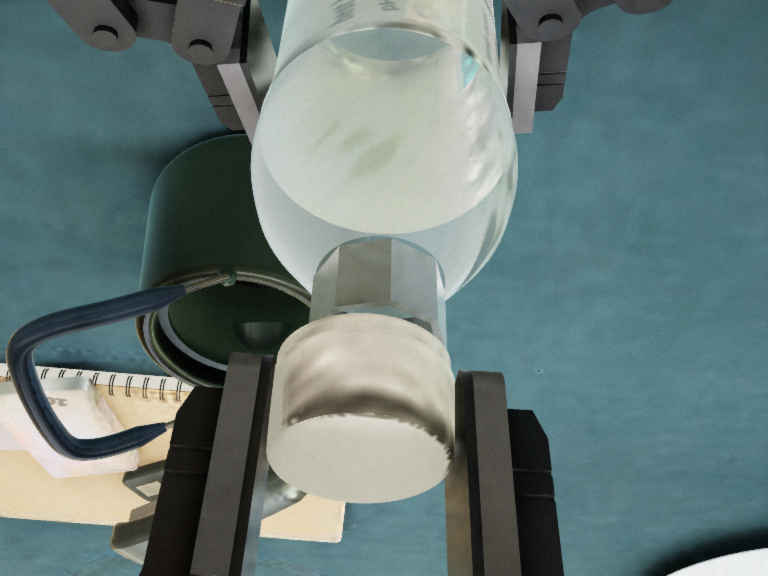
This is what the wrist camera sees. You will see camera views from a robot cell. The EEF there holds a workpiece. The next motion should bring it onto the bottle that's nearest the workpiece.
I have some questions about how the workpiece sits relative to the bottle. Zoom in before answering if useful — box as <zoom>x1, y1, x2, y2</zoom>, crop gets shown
<zoom>240, 230, 550, 540</zoom>
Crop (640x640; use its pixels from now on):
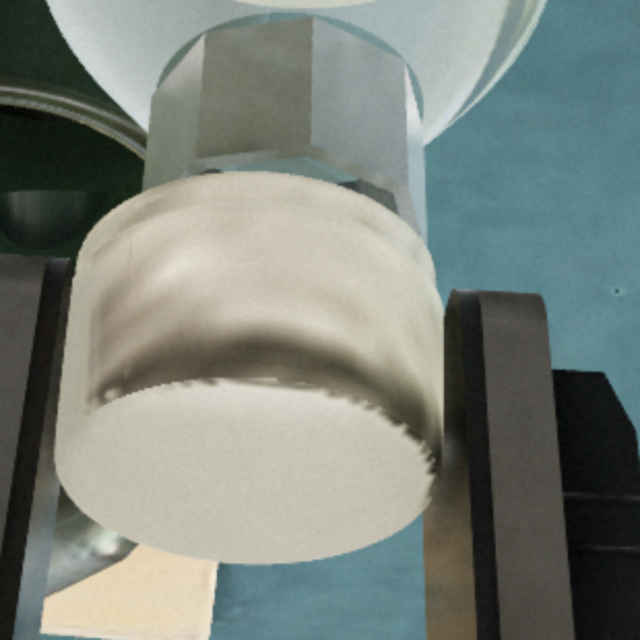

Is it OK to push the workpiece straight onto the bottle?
Not yet. Swing the workpiece's back end 3 degrees toward the camera, pivoting on its leading end. Move the workpiece 2.3 mm right and 4.0 mm away from the camera. Then guide it straight on.

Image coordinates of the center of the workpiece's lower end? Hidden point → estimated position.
(256, 279)

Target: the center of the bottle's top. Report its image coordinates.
(284, 240)

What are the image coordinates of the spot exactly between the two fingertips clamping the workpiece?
(252, 400)

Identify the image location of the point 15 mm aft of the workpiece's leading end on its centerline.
(249, 437)

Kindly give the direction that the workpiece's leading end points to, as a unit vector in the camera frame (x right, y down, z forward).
[0.02, -0.77, 0.64]

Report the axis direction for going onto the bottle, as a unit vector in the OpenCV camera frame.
[0.03, -0.74, 0.68]

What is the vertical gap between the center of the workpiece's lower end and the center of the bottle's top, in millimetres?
7.5 mm

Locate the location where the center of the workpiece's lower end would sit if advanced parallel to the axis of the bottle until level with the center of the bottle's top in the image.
(259, 210)
